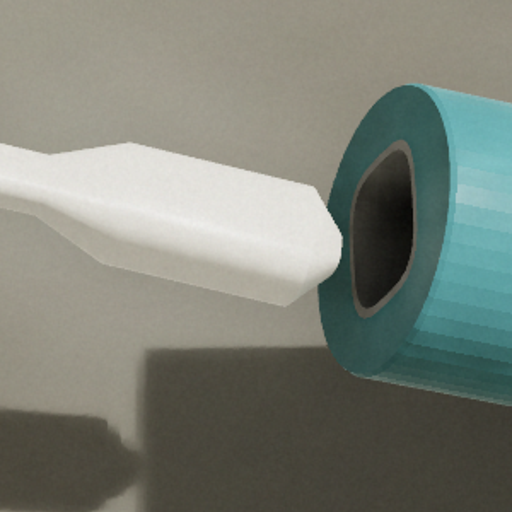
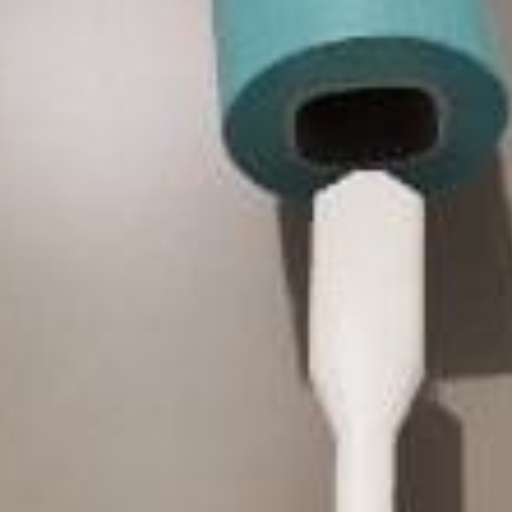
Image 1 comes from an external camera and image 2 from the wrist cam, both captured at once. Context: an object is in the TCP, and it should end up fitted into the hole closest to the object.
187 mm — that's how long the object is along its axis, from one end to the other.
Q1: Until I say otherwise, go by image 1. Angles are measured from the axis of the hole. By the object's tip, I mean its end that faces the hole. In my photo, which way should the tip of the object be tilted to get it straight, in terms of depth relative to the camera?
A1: Away from the camera
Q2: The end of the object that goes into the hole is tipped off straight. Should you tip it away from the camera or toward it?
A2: away
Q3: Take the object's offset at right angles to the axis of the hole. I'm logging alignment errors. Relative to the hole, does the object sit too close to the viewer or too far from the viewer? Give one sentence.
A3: It sits too far from the viewer.
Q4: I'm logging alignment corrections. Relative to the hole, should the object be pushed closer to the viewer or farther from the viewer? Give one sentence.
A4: It should be pushed closer to the viewer.
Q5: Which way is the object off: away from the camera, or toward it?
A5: away
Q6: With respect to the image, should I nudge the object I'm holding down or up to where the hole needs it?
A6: up
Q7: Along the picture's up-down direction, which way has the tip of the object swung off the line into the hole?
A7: Downward
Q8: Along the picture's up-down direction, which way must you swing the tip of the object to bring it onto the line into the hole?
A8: Upward
